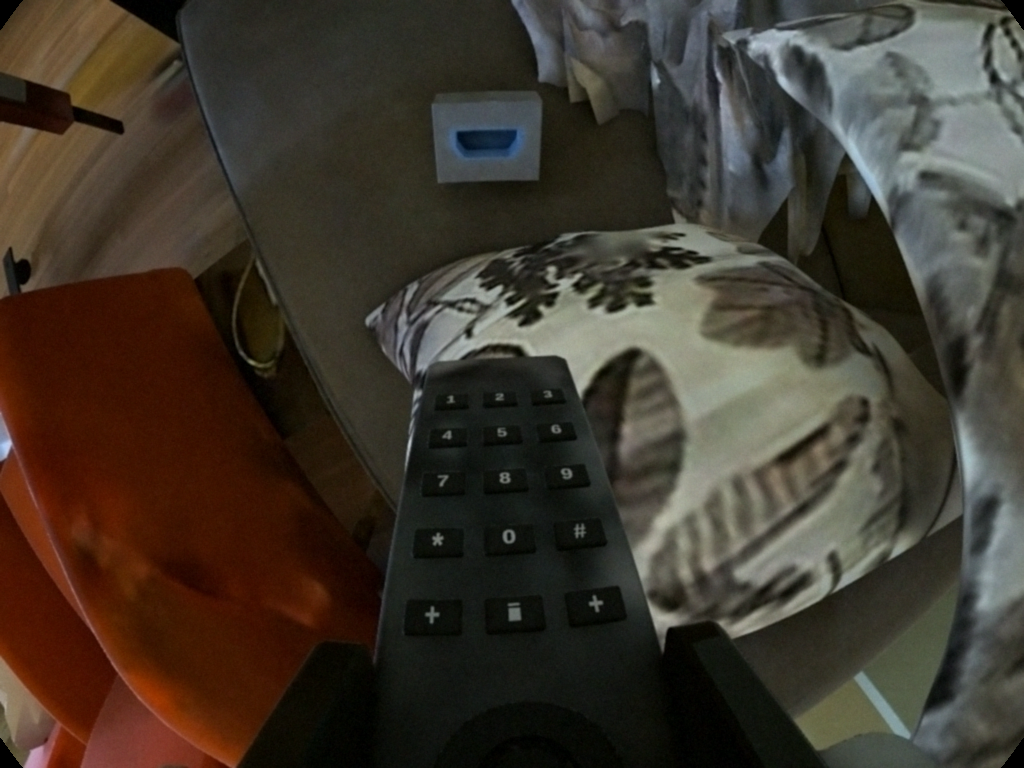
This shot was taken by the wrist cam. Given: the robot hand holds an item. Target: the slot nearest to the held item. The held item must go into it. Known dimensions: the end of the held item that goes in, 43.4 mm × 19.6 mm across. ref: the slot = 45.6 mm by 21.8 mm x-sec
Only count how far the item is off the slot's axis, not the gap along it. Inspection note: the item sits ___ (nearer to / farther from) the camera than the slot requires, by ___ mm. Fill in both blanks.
Farther from, 6.0 mm
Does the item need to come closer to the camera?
Yes.
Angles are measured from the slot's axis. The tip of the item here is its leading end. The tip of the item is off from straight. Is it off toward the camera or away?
away
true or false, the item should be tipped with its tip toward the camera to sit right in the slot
true
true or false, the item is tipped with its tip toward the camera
false
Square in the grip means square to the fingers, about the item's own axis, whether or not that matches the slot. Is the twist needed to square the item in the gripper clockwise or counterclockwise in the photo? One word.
counterclockwise
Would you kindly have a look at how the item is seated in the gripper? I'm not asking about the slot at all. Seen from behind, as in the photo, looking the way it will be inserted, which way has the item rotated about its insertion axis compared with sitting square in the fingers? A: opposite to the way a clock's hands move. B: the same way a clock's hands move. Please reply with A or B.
B
